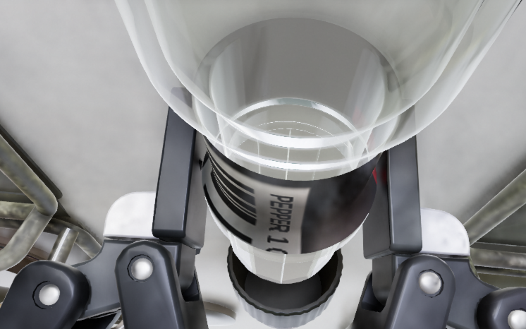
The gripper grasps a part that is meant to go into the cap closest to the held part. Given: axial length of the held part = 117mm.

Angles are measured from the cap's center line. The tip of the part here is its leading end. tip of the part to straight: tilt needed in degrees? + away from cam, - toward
-6°
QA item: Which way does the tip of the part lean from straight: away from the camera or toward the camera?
The tip leans 6° away from the camera.
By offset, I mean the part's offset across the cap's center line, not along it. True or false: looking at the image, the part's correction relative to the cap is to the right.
True
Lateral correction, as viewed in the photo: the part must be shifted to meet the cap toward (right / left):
Right
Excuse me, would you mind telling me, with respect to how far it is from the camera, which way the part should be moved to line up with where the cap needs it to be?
Nearer the camera
